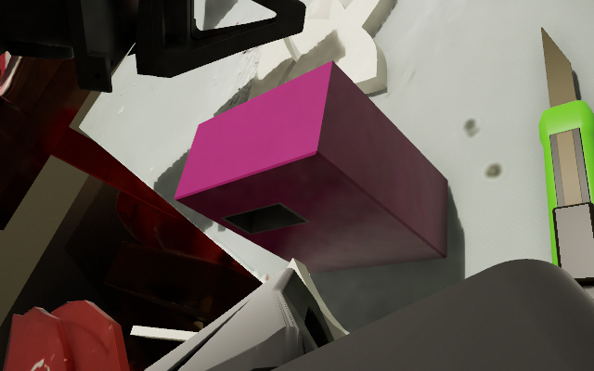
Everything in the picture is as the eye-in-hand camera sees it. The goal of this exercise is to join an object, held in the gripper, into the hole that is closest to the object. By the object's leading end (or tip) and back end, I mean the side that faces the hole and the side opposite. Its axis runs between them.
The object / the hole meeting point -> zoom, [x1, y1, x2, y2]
[160, 80, 440, 360]
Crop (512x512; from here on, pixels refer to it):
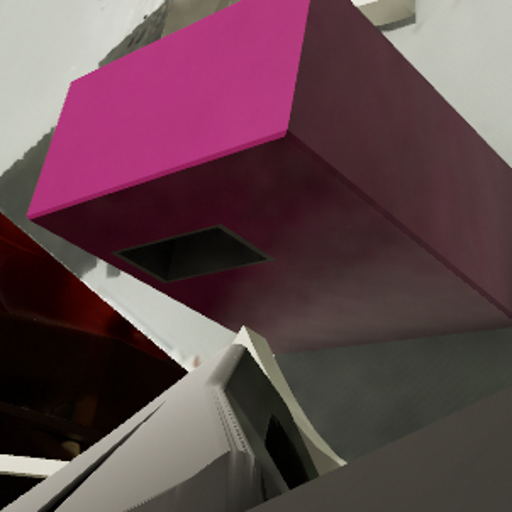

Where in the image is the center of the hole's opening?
(190, 256)

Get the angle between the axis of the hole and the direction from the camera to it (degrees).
66 deg

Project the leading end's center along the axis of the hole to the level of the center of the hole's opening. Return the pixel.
(268, 258)

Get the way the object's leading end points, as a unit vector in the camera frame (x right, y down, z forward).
[0.12, -0.92, 0.38]

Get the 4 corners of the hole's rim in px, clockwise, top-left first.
(117, 252), (217, 227), (267, 259), (166, 280)

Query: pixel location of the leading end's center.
(255, 332)

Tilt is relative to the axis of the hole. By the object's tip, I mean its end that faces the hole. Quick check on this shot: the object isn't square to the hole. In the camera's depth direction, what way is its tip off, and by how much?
Toward the camera, 6°

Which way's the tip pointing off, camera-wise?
Toward the camera.

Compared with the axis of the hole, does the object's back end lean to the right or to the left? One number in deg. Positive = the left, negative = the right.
-3

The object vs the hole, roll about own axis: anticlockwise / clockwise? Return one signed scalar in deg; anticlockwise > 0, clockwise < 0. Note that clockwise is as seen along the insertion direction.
-17

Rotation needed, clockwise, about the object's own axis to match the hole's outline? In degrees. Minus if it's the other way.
-17

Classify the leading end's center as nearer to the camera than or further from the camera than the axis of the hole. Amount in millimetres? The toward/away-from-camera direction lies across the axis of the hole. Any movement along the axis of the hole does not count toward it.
nearer, 6 mm
